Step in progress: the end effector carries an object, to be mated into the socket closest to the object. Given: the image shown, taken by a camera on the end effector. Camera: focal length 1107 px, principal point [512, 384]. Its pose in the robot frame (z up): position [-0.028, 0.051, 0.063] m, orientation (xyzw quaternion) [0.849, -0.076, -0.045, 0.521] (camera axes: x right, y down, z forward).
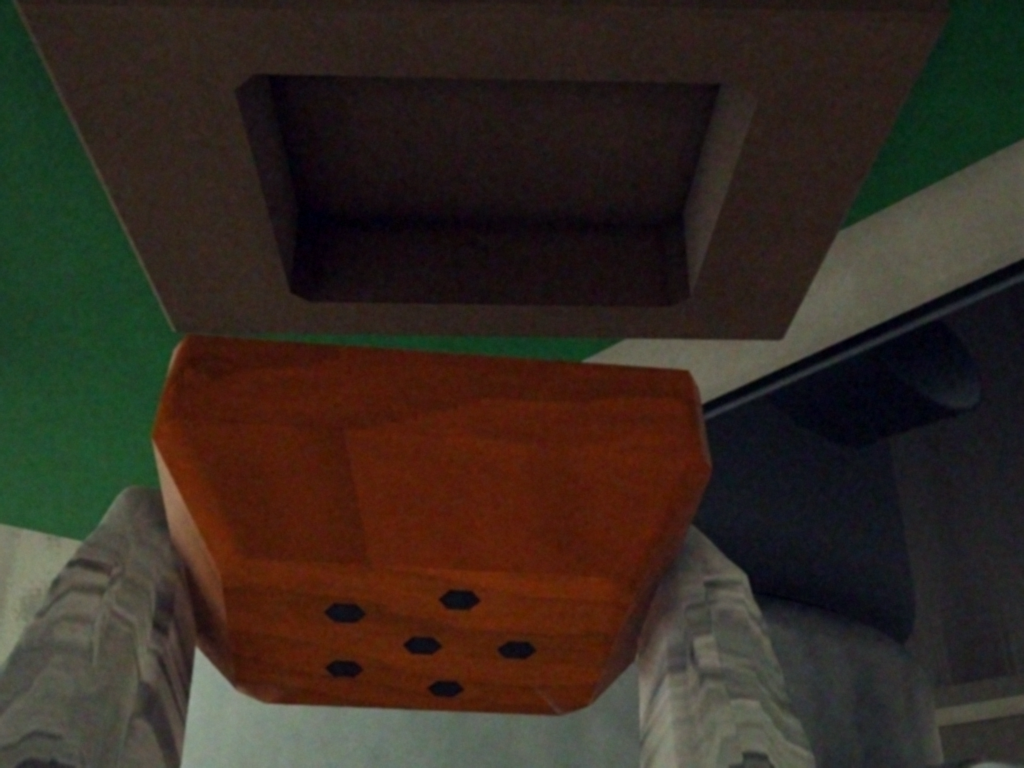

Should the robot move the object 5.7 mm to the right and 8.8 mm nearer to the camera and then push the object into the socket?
Not yet. Swing the object's rear end 15° further from the camera, pivoting on its leading end. Roll it 5° anticlockwise, as seen from its rear end. Then make that move, and guide it straight in.
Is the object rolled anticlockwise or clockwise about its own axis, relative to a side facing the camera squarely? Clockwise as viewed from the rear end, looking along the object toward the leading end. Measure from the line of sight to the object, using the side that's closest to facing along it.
clockwise
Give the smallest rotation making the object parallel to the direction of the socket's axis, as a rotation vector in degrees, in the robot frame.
[15, -3, 0]
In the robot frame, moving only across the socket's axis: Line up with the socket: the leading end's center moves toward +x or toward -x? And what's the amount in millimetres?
+x, 7.5 mm
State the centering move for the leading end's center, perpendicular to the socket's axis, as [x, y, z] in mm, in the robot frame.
[7.5, 7.3, 0.0]
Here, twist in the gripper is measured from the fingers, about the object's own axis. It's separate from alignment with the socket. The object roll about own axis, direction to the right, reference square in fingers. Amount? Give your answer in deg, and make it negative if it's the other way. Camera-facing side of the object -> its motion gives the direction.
+1
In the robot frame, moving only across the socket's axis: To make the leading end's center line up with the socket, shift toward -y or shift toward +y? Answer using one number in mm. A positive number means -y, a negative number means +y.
-7.3
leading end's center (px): [430, 466]
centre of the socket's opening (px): [494, 208]
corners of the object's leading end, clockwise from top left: [182, 320], [694, 358], [617, 577], [216, 555]
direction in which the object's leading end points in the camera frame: [-0.01, -0.74, 0.67]
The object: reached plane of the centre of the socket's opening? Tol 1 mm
no
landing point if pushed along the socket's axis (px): [437, 256]
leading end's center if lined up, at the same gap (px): [493, 429]
